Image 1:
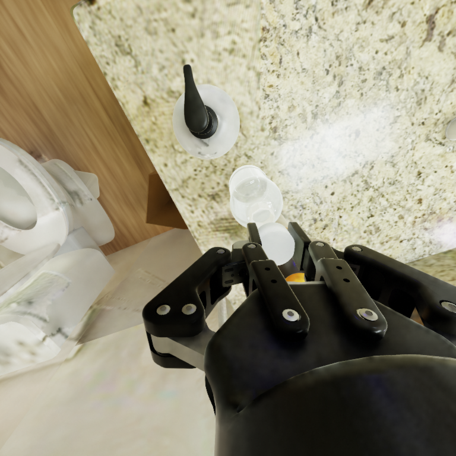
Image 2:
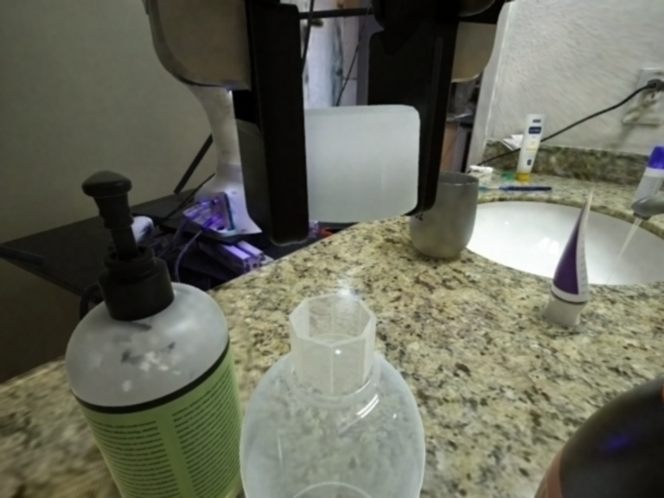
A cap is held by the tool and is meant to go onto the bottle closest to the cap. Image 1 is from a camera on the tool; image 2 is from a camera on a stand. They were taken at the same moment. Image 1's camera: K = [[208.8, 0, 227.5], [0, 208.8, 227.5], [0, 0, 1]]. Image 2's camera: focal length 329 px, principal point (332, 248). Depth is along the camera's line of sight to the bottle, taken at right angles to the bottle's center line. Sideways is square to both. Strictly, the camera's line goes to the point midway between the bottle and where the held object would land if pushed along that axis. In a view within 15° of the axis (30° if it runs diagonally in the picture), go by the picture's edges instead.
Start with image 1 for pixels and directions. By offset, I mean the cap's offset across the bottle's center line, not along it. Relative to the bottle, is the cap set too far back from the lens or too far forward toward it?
Too far back from the lens, 4.5 mm.
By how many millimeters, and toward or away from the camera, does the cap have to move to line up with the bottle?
4.5 mm toward the camera.
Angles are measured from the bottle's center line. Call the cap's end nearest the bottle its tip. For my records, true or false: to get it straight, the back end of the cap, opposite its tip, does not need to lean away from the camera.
False
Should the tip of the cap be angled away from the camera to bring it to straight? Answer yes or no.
no
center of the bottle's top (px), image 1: (262, 219)
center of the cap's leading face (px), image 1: (271, 239)
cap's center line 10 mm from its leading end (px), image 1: (273, 244)
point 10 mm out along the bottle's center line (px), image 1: (264, 223)
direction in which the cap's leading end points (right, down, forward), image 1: [0.00, -0.34, 0.94]
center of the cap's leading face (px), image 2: (348, 203)
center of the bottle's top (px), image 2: (332, 316)
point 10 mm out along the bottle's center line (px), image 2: (332, 285)
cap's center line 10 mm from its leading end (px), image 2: (347, 156)
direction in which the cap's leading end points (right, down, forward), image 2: [0.04, 0.93, 0.37]
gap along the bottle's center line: 32.7 mm
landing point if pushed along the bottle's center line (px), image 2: (345, 323)
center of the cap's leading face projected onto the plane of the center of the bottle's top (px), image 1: (264, 223)
